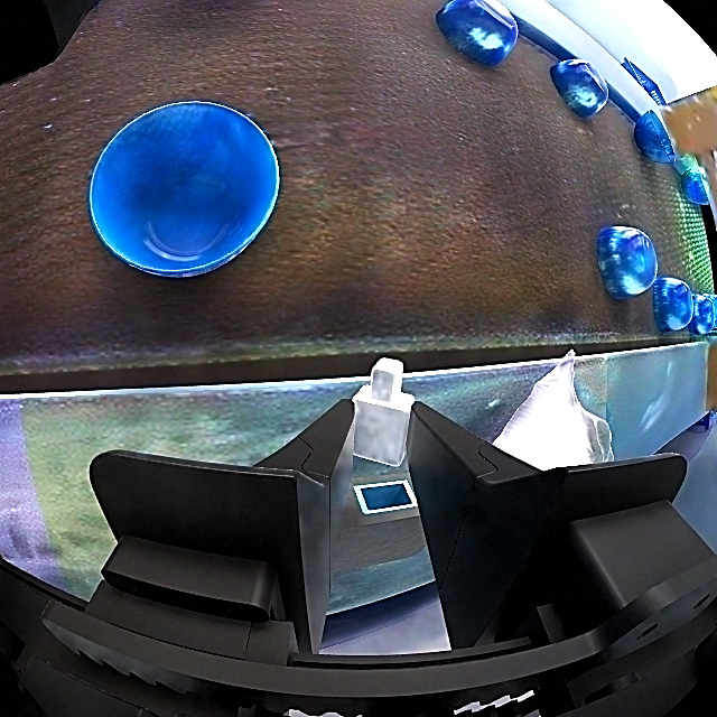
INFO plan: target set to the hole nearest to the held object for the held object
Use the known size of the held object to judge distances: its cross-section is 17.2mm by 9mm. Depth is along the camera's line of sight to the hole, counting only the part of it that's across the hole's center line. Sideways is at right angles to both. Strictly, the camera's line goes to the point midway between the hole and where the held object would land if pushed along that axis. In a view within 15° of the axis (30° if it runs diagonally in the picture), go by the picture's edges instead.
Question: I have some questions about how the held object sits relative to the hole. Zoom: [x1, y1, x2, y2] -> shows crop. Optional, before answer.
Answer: [260, 260, 510, 510]
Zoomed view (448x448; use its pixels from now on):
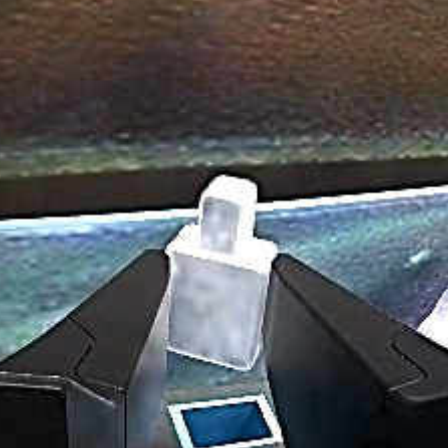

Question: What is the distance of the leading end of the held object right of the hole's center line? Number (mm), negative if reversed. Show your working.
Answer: Leading end at (212, 347), hole at (227, 424)
Gap along the axis ≈ 21.0 mm
Pushed straight in, it lands at (182, 413)
Its miss has a component of 44.6 px left
Scale that way ≈ 4.85 px/mm
Offset = 44.6 / 4.85 = 9.2 mm
So: -9.2

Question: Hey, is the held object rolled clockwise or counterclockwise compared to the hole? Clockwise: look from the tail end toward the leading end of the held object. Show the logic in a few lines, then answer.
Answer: Across its leading end, its midline runs from (169, 335) to (257, 359)
Matched to the hole, that would run from (167, 355) to (254, 339)
So it's rolled about 41° clockwise
So: clockwise

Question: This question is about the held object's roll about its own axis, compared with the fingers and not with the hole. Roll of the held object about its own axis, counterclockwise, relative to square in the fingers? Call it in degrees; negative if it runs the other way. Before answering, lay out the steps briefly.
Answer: Across its leading end, its midline runs from (169, 335) to (257, 359)
Square in the fingers, that would run from (165, 346) to (258, 348)
So it's rolled about 23° clockwise
So: -23

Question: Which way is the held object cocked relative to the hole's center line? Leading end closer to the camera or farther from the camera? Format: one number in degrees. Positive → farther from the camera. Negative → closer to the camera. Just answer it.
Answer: -4

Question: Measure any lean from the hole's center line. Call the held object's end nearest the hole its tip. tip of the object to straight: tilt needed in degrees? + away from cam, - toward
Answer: +4°

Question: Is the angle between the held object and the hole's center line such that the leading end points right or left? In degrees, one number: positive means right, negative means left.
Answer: +14

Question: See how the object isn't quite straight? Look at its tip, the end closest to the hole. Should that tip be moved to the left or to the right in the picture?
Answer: Left

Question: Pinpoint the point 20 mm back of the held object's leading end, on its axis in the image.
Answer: (221, 253)

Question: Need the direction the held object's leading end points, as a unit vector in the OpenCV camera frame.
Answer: [-0.05, 0.92, 0.39]

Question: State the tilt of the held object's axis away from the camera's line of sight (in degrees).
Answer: 52

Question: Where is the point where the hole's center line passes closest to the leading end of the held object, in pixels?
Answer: (262, 360)

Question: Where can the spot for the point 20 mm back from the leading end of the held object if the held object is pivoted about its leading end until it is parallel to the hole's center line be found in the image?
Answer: (247, 267)
